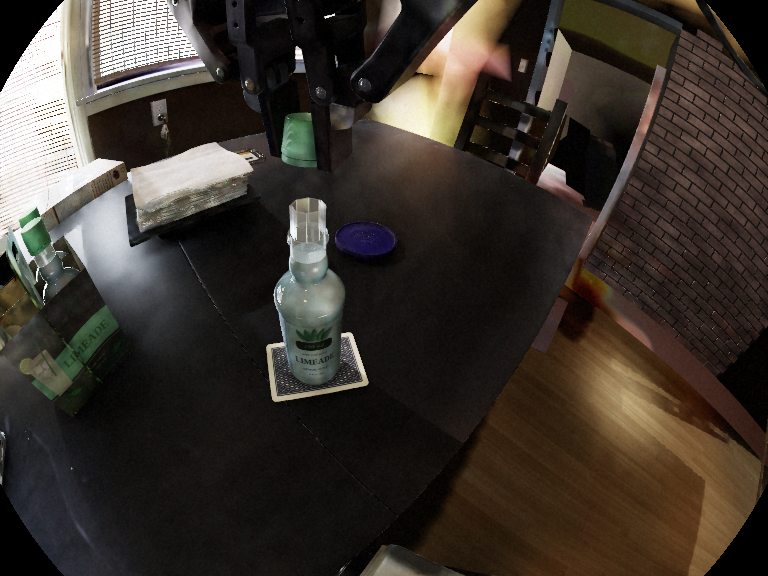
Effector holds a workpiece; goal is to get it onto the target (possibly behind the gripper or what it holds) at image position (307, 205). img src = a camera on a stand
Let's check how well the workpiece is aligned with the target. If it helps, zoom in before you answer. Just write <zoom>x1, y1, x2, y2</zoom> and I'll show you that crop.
<zoom>220, 70, 380, 230</zoom>
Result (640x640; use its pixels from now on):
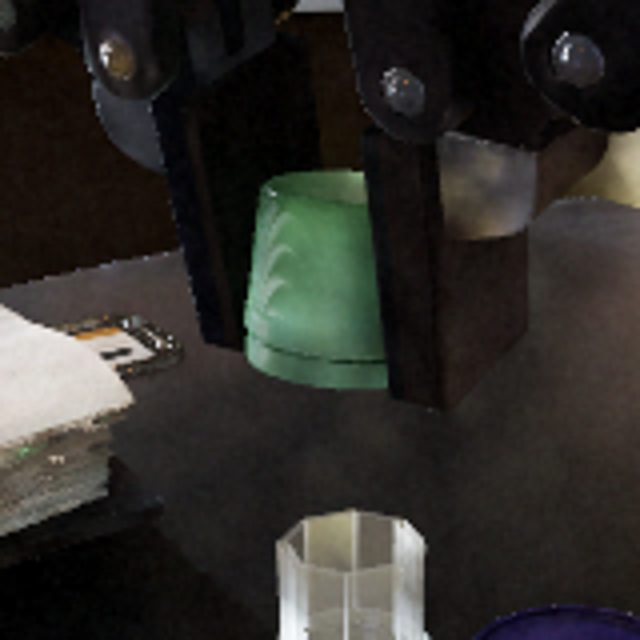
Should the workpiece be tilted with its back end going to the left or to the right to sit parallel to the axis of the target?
Left
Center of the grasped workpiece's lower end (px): x=343, y=357
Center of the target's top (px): x=350, y=542
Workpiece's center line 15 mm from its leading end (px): x=356, y=245
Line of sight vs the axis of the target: 63°
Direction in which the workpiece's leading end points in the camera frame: [-0.21, 0.73, 0.65]
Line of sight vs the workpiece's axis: 72°
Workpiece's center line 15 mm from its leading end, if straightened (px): x=347, y=245
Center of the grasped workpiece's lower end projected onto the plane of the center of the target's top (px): x=341, y=545
